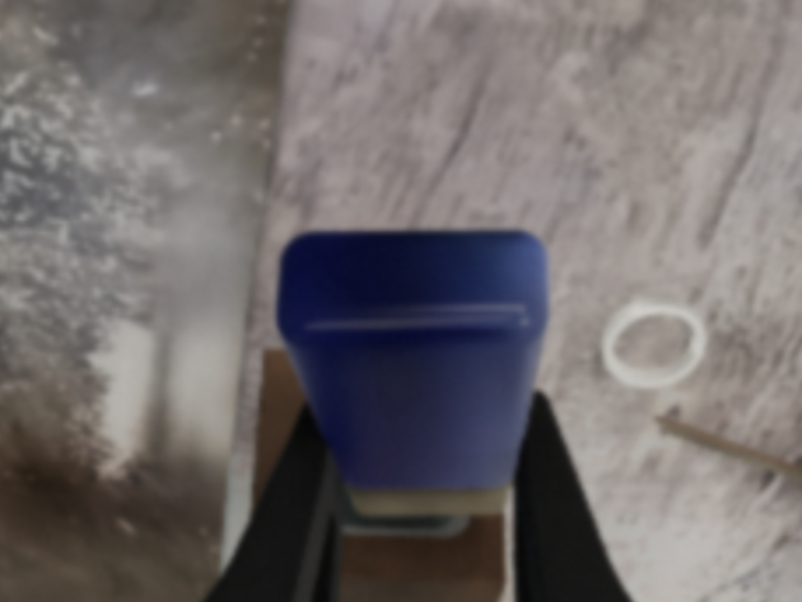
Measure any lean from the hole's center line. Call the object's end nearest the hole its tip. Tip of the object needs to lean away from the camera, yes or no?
No
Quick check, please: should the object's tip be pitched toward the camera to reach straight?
Yes
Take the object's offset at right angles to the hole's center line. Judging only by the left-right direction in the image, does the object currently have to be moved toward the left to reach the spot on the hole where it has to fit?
Yes
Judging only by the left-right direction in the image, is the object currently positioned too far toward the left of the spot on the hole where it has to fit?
No
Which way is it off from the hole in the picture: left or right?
Right
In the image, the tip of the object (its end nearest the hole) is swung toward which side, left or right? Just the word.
right
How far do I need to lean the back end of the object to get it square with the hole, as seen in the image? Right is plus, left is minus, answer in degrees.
4°
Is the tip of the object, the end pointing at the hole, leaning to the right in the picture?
Yes
